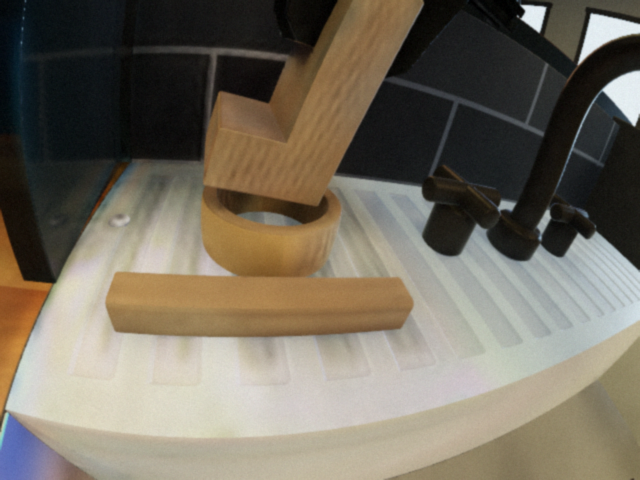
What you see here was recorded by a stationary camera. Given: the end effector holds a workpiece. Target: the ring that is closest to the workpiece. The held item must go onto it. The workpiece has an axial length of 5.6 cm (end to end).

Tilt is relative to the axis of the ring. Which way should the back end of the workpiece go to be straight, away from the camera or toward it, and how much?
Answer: Away from the camera, 4 degrees.
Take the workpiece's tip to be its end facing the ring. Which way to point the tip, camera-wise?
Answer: Toward the camera.
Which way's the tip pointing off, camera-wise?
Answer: Away from the camera.
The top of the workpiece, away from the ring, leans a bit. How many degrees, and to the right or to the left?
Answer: 12° to the right
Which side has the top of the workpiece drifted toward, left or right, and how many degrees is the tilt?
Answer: Right, 12°
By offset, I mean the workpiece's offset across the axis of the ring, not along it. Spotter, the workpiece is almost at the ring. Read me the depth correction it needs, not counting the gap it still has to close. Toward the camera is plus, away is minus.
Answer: +1.0 mm
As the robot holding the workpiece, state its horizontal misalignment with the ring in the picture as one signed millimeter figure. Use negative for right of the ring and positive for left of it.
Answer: +5.6 mm
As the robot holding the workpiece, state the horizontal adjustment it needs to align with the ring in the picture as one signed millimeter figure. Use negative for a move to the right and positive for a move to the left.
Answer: -5.6 mm
